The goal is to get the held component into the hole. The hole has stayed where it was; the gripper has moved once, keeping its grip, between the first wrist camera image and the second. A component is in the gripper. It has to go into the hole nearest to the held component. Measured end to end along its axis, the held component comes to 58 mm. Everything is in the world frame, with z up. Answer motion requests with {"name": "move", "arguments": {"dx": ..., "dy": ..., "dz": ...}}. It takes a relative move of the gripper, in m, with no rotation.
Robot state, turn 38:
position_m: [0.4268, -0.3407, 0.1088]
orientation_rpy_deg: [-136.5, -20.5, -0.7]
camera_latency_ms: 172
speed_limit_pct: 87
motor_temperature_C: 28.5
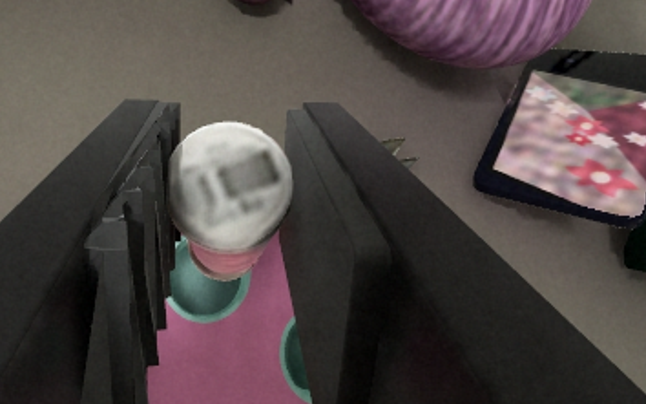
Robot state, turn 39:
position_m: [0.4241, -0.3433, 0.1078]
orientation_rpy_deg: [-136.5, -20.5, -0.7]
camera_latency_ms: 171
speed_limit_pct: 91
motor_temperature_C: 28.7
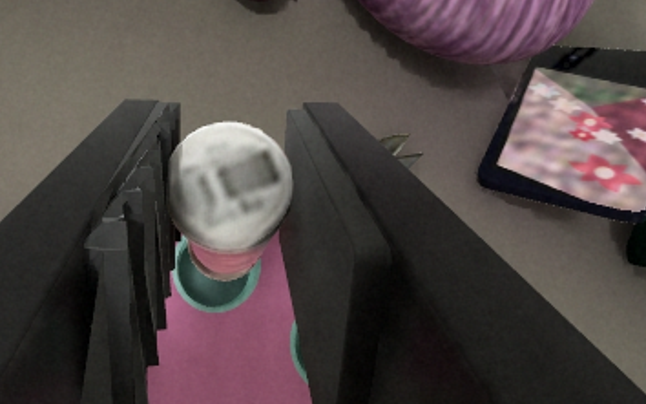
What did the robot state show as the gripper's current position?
[0.4241, -0.3433, 0.1078]
